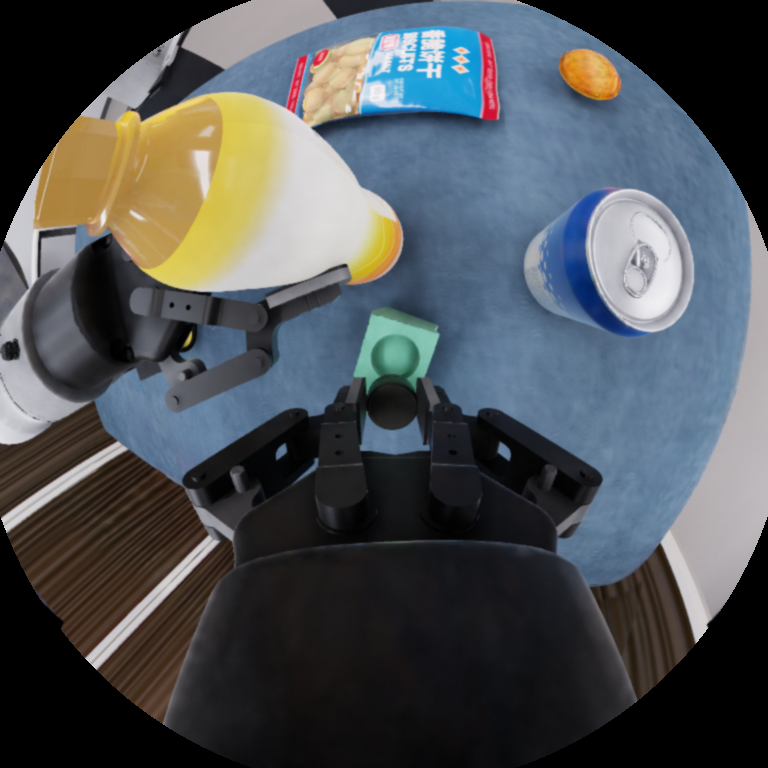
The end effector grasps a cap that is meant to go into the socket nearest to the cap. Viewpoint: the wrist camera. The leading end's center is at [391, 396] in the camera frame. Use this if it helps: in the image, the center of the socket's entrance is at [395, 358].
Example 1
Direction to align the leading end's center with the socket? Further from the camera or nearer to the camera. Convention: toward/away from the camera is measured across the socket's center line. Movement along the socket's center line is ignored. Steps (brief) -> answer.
Leading end at [391, 396], socket at [395, 358]
Gap along the axis ≈ 14.3 mm
Pushed straight in, it lands at [390, 387]
Its miss has a component of 28.8 px further from the camera
Scale that way ≈ 1.48 px/mm
Offset = 28.8 / 1.48 = 19.5 mm
Final answer: nearer
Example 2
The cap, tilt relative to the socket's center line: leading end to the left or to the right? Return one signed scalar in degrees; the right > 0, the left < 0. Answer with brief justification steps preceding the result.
Leading end at [391, 396]
10 mm back along its center line: [392, 403]
If it were straight, that would be at [391, 403]
The difference has a component of 0.3 px to the right
At about 1.75 px/mm, that's 0.3 / 1.75 = 0.2 mm
Its rear end leans asin(0.2 / 10) = 1° that way, so its leading end points to the left
Final answer: -1
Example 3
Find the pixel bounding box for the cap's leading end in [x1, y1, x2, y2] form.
[367, 373, 415, 417]
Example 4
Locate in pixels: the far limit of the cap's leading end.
[393, 417]
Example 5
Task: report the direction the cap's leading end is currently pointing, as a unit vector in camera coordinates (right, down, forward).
[-0.02, -0.35, 0.94]
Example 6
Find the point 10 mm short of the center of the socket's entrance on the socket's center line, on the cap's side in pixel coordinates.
[396, 362]
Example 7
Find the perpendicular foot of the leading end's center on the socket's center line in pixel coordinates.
[396, 364]
